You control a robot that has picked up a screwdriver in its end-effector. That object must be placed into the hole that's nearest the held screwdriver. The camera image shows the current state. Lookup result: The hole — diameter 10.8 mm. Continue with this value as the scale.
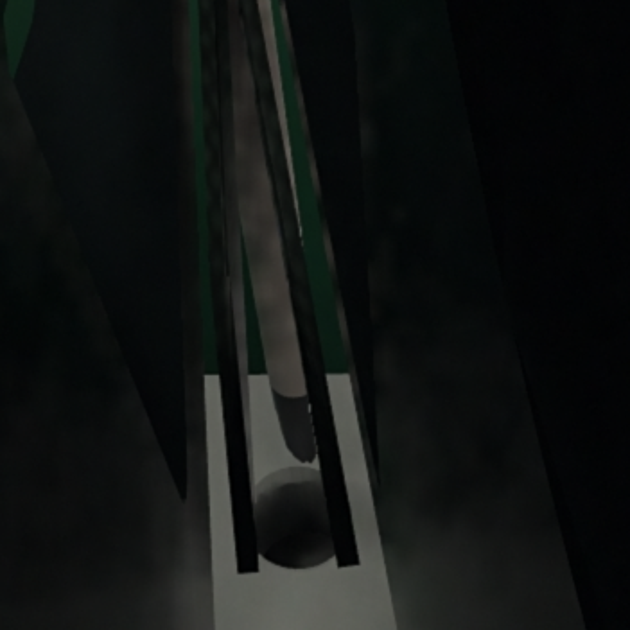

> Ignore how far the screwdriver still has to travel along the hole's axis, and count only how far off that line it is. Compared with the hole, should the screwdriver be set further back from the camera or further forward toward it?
Further forward

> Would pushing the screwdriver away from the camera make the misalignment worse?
Yes

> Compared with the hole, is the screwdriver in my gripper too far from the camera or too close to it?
It's too far from the camera.

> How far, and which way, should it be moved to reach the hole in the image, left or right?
2 mm left

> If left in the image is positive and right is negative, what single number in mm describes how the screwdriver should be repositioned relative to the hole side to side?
+2 mm

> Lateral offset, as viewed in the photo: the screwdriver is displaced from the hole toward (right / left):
Right
